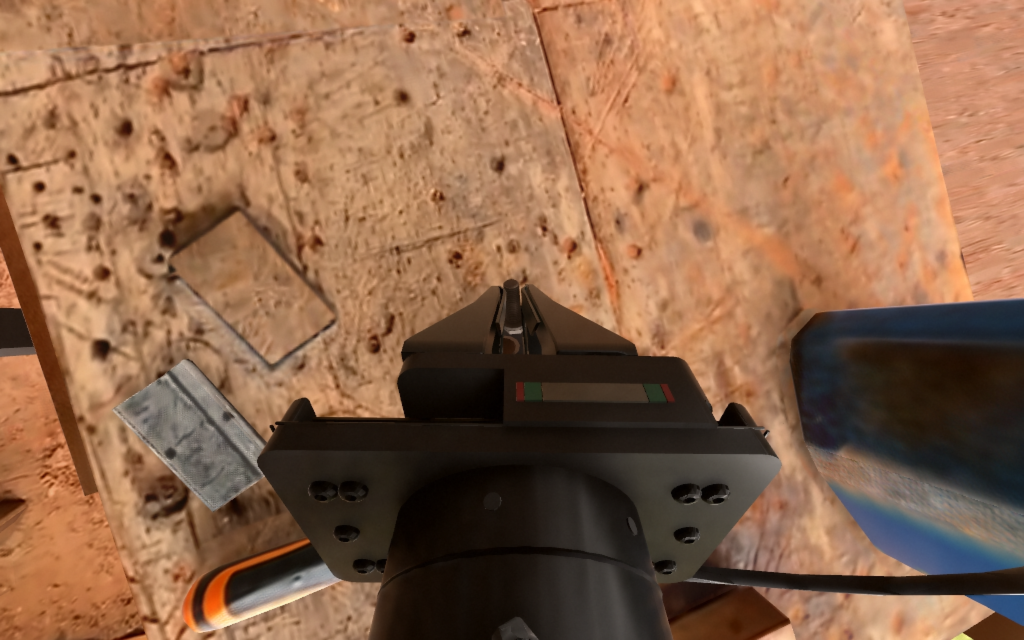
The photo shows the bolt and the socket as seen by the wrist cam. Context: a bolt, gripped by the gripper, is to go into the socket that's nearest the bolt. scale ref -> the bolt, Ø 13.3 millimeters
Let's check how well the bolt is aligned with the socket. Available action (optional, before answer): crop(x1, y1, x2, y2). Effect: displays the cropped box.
crop(450, 270, 570, 390)
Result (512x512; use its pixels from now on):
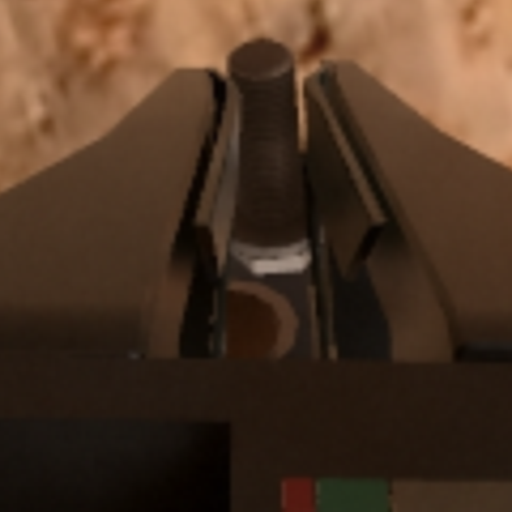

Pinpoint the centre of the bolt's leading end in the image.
(276,248)

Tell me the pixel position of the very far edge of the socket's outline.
(202,290)

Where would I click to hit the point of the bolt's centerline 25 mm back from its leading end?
(261,66)

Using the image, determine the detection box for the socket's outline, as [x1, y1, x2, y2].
[136, 289, 279, 380]

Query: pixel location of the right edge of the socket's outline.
(281,320)

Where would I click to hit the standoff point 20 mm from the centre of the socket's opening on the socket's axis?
(180,184)

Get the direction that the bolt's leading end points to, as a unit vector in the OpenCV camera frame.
[0.06, 0.75, 0.66]

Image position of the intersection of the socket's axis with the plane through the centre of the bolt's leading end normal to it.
(197,276)

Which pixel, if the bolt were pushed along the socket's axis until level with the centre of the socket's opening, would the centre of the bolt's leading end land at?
(284,305)

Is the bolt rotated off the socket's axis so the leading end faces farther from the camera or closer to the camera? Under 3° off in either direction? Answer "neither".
farther

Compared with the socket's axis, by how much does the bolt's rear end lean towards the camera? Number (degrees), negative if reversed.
8

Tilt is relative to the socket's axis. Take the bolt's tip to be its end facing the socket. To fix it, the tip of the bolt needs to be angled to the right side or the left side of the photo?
It needs to be angled to the right side.

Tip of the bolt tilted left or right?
Left

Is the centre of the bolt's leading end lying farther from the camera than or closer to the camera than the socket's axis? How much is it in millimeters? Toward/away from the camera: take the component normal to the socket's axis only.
farther, 2.7 mm

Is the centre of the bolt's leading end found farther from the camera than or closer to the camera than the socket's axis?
farther

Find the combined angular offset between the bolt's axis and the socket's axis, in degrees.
9°
